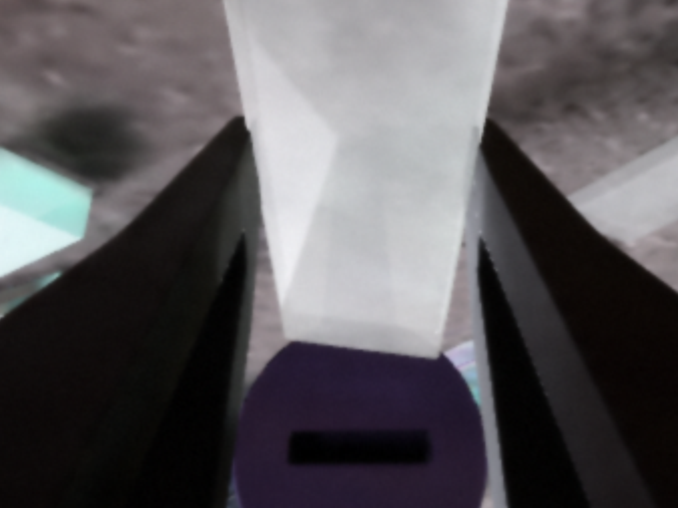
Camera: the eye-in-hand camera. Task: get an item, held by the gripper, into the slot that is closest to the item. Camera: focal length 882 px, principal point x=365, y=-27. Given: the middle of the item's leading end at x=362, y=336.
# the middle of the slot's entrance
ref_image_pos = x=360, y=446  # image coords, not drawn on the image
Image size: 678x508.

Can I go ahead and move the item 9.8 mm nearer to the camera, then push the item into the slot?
No. Turn the item 7.9 deg anticlockwise, as seen from its tail end. Then make that move, and slide it straight in.
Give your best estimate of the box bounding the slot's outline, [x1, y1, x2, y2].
[287, 429, 433, 464]
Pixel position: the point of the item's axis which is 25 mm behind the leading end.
x=363, y=280
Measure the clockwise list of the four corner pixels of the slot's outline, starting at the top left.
x=288, y=431, x=431, y=429, x=433, y=462, x=287, y=464
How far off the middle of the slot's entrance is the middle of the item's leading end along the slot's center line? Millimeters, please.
Hard to tell from nearly end-on: about 19 to 41 mm. A side view would help.
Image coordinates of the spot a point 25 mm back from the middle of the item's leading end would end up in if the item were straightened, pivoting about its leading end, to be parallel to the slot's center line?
x=363, y=279
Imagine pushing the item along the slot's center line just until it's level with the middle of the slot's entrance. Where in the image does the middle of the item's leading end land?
x=361, y=395
